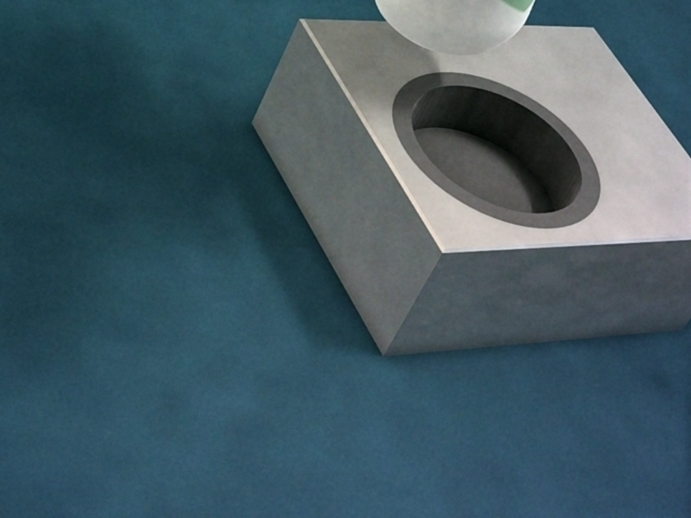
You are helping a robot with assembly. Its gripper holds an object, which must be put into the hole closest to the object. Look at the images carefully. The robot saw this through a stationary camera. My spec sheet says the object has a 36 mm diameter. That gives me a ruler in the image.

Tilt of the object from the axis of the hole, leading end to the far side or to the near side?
near side
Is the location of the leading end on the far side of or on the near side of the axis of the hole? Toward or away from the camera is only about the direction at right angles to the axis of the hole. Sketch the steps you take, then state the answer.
Leading end at (432, 30), hole at (497, 147)
Gap along the axis ≈ 10.4 mm
Pushed straight in, it lands at (413, 66)
Its miss has a component of 31.0 px to the far side
Scale that way ≈ 2.45 px/mm
Offset = 31.0 / 2.45 = 12.7 mm
Answer: far side
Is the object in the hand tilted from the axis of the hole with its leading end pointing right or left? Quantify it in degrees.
5° right
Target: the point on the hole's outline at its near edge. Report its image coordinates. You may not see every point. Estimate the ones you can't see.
(474, 195)
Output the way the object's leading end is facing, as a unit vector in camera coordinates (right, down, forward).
[-0.31, 0.76, 0.57]
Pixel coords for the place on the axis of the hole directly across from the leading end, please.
(517, 111)
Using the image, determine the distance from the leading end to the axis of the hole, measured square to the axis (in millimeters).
27.8
